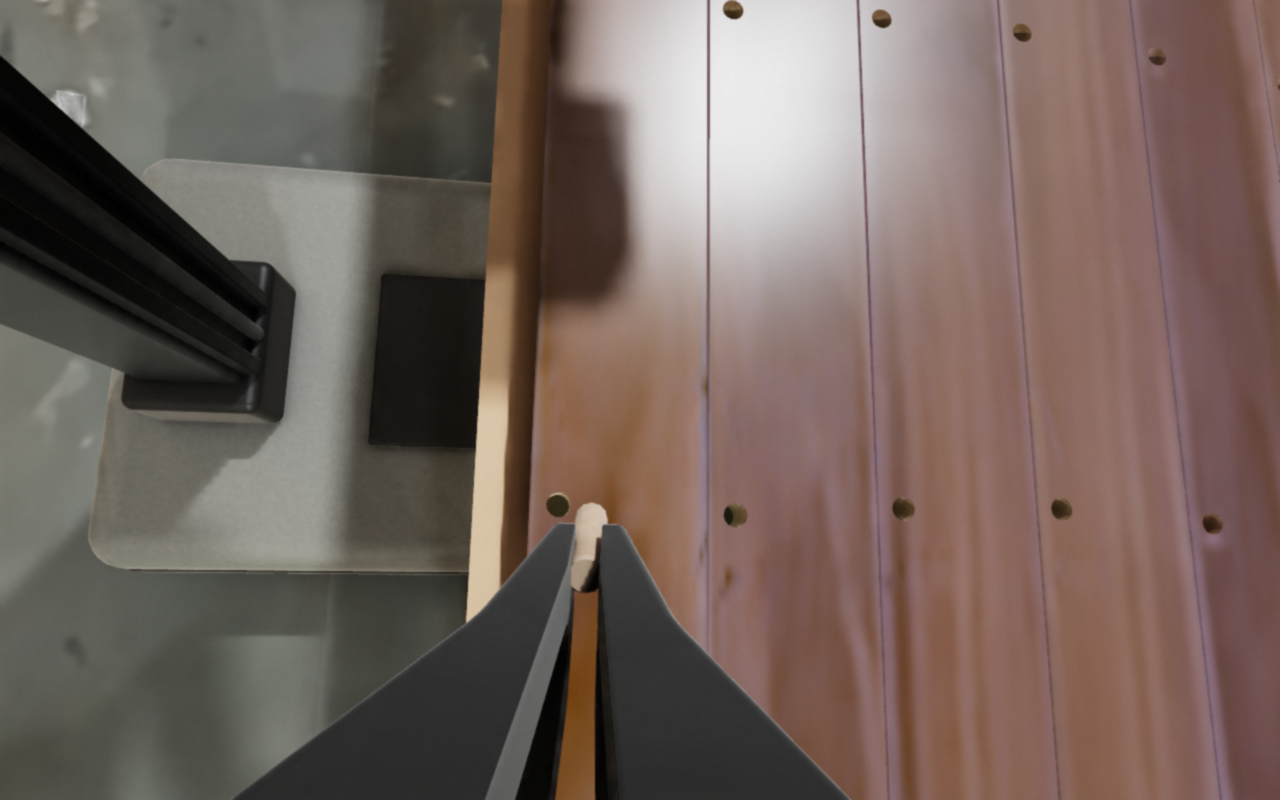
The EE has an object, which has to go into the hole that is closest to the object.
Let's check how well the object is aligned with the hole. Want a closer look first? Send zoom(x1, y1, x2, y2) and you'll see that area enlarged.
zoom(500, 420, 650, 570)
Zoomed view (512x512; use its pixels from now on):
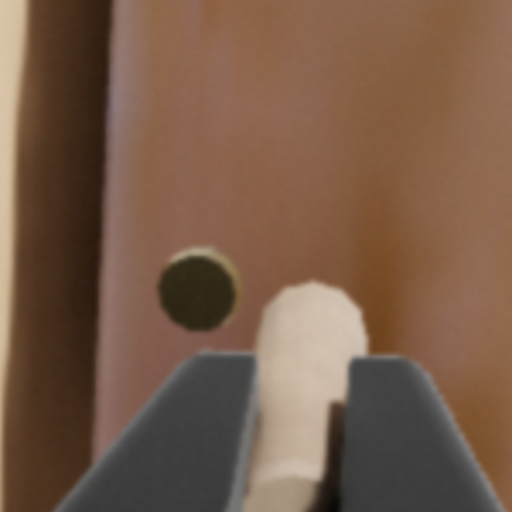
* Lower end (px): (312, 332)
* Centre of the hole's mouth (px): (200, 288)
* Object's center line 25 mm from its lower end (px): (296, 491)
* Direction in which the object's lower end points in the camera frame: [-0.04, -0.11, 0.99]
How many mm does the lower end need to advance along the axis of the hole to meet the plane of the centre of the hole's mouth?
Hard to tell from nearly end-on: about 26 to 44 mm. A side view would settle it.
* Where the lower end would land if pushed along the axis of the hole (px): (276, 342)
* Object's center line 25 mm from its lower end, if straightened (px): (355, 319)
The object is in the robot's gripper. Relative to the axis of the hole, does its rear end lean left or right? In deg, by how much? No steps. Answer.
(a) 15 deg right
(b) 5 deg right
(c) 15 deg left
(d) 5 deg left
d
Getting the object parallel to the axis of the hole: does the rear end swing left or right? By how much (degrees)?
Right, 5 deg
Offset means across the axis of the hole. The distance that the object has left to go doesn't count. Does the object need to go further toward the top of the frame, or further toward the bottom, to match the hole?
Further toward the top
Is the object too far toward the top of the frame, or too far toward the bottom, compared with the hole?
Too far toward the bottom
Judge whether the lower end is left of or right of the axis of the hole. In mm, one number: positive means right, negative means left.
4.8
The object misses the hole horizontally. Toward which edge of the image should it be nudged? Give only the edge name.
left
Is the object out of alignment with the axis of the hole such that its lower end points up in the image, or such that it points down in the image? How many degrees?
Up, 17 deg
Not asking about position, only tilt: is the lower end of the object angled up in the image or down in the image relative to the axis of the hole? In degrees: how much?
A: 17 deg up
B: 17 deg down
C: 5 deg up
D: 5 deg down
A
